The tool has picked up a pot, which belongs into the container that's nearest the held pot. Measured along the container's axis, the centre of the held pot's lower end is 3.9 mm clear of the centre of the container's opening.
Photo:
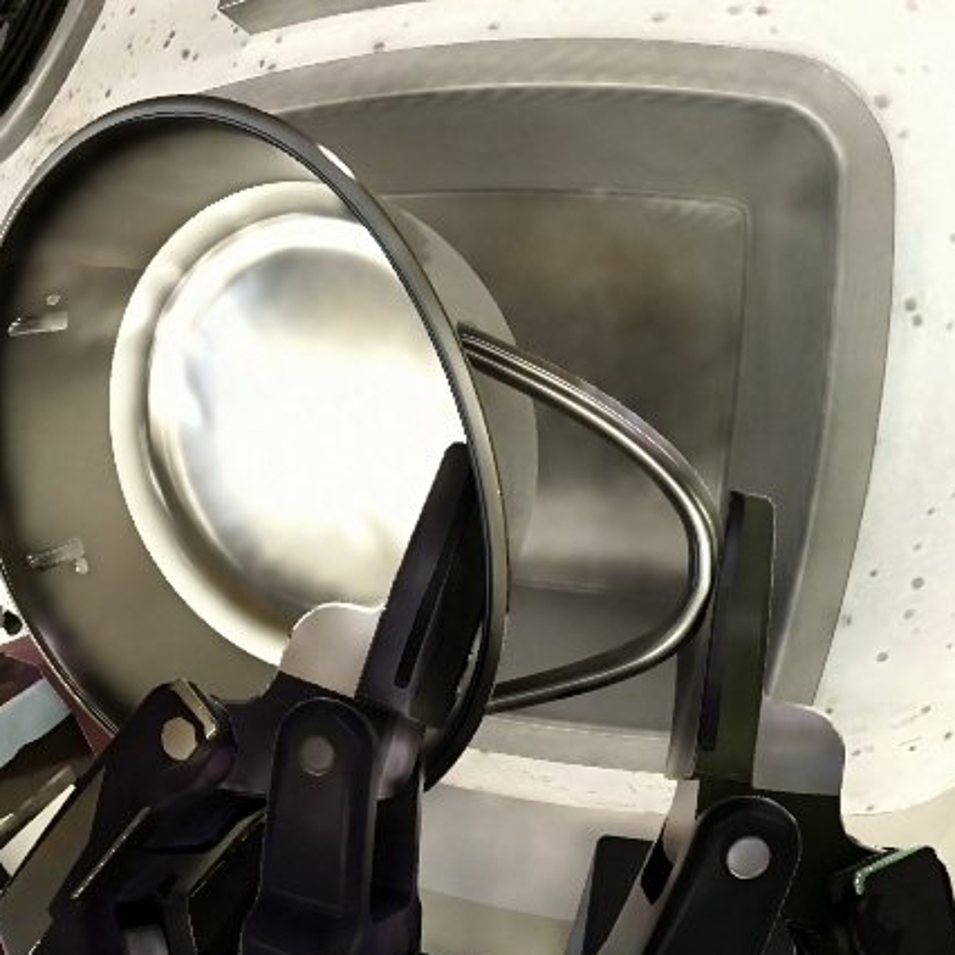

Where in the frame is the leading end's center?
(307, 436)

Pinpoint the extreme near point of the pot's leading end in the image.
(503, 376)

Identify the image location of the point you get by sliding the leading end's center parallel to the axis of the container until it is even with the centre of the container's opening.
(315, 434)

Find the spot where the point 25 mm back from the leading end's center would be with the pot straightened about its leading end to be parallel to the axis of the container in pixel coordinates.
(245, 459)

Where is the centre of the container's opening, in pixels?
(340, 415)

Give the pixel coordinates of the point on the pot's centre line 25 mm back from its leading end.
(246, 462)

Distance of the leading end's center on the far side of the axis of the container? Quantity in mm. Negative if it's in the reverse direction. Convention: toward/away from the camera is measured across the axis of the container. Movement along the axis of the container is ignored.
8.8

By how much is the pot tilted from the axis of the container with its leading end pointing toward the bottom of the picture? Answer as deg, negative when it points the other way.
-2
